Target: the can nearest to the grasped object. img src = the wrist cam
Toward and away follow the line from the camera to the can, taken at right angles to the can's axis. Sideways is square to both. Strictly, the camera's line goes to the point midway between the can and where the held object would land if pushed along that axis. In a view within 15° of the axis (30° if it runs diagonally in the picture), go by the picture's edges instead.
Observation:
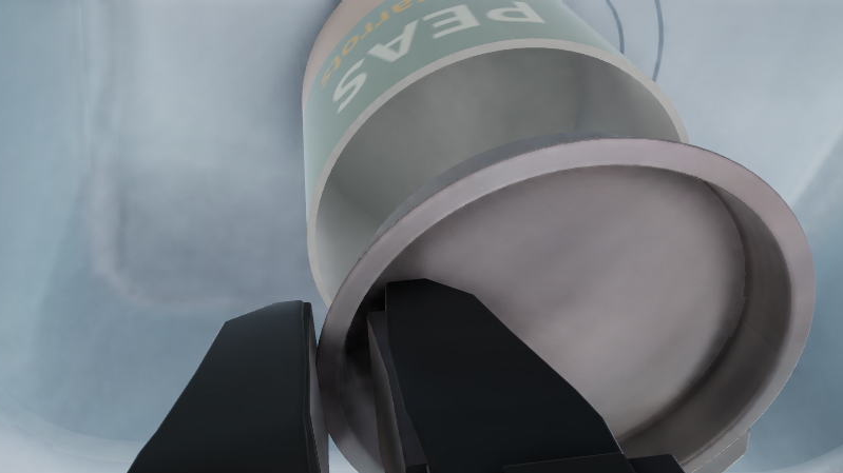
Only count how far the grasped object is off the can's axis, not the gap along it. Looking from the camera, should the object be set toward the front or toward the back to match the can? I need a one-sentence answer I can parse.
It should be set toward the front.
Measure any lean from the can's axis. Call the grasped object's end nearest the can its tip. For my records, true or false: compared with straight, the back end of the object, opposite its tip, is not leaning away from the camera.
True
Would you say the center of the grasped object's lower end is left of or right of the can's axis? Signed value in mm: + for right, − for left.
0.1
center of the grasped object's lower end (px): [542, 325]
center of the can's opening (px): [501, 237]
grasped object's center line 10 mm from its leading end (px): [562, 371]
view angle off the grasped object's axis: 42°
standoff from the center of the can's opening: 17.5 mm
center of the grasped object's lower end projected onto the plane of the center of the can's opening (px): [511, 257]
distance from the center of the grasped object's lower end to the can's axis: 4.8 mm
